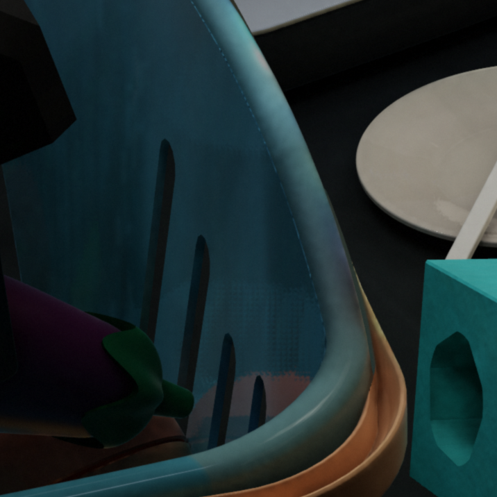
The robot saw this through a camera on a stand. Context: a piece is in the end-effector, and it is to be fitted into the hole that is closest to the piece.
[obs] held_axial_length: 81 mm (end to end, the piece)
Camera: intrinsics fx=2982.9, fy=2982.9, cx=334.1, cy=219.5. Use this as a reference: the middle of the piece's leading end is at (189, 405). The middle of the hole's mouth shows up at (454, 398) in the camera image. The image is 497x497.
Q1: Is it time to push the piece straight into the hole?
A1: Not yet. Tilt the piece's rear end 15 deg down in the image and 8 deg away from the camera, pivoting on its leading end. Then push it straight in.
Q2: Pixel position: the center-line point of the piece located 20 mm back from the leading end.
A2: (107, 383)
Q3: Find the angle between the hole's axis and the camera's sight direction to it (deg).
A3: 66
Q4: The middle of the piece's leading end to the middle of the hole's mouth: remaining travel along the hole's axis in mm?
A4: 62.3 mm
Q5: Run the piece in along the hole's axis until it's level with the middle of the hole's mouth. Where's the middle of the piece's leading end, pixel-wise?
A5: (454, 396)
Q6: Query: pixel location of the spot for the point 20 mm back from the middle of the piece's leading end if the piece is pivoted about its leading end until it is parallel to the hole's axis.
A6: (100, 408)
